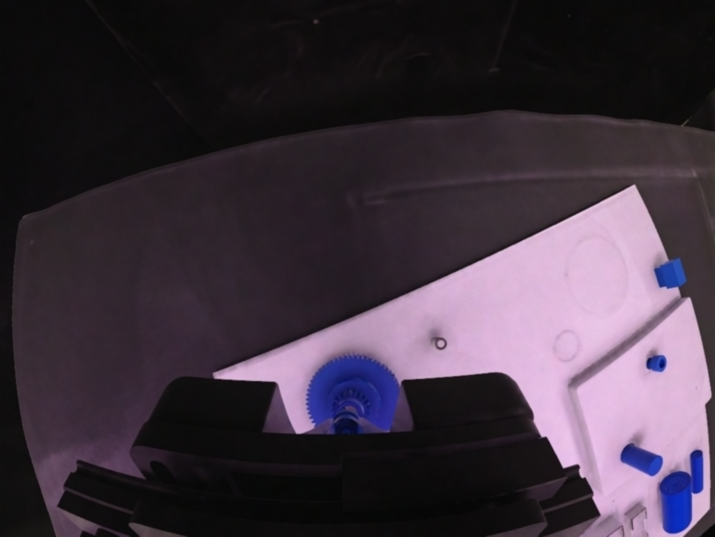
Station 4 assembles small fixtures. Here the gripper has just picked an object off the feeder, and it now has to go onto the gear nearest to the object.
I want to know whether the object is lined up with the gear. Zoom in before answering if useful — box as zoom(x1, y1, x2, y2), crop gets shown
zoom(300, 370, 400, 470)
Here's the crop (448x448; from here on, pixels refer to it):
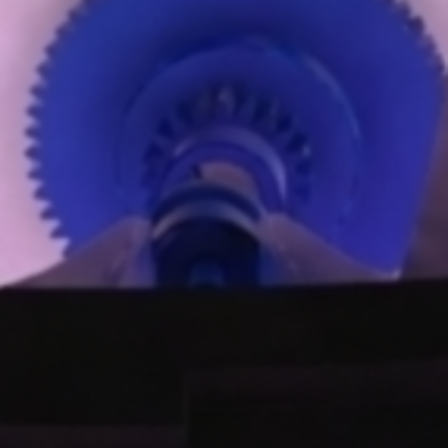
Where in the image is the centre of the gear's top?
(218, 202)
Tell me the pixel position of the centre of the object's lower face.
(207, 237)
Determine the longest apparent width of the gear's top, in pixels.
126
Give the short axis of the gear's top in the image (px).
118
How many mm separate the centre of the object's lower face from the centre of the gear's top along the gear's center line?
12.9 mm
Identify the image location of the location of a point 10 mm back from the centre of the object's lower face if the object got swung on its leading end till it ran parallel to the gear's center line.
(199, 262)
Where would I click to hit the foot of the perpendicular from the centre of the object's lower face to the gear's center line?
(209, 230)
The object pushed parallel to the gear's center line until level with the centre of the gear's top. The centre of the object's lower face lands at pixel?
(216, 209)
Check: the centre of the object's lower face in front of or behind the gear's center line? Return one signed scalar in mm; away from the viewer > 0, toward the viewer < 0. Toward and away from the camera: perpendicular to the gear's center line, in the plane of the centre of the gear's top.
0.9
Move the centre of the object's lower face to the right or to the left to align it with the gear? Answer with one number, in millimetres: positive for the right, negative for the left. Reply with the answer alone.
0.0
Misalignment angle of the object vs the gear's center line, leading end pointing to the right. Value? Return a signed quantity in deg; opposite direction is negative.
-5
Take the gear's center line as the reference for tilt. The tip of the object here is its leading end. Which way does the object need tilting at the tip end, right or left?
Right
